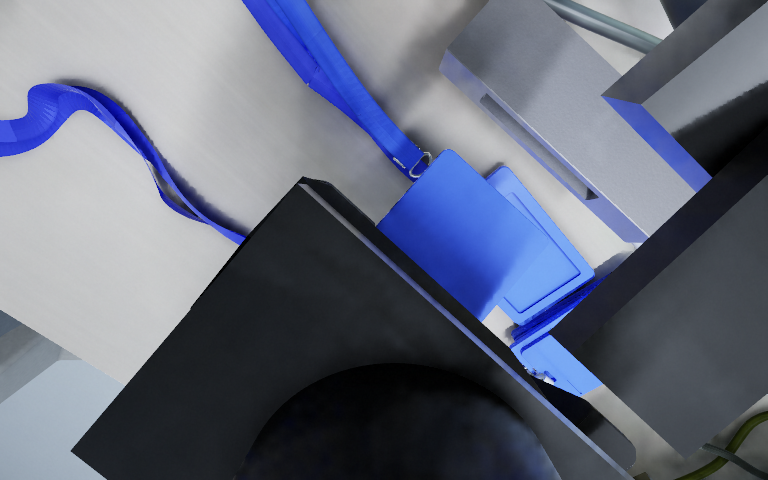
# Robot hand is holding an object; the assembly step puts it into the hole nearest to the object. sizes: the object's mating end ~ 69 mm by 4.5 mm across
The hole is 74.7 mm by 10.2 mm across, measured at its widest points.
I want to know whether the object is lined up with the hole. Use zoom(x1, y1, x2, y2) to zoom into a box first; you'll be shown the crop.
zoom(410, 10, 720, 320)
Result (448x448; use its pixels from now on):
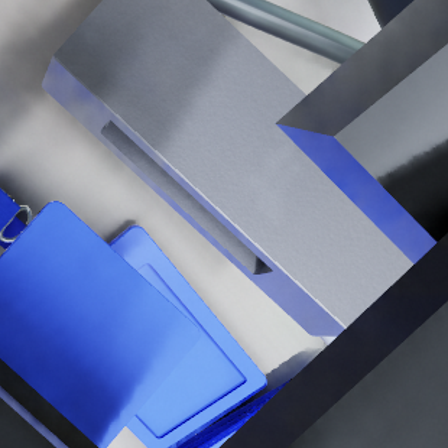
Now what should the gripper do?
It's lined up and straight, so slide it straight in.
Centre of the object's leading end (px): [129, 265]
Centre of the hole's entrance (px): [184, 200]
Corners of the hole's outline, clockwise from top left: [109, 119], [274, 271], [254, 275], [99, 131]
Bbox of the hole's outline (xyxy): [99, 119, 274, 275]
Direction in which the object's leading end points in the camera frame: [0.66, -0.75, 0.02]
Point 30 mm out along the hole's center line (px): [126, 265]
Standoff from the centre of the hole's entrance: 30.2 mm
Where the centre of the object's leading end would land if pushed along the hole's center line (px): [187, 199]
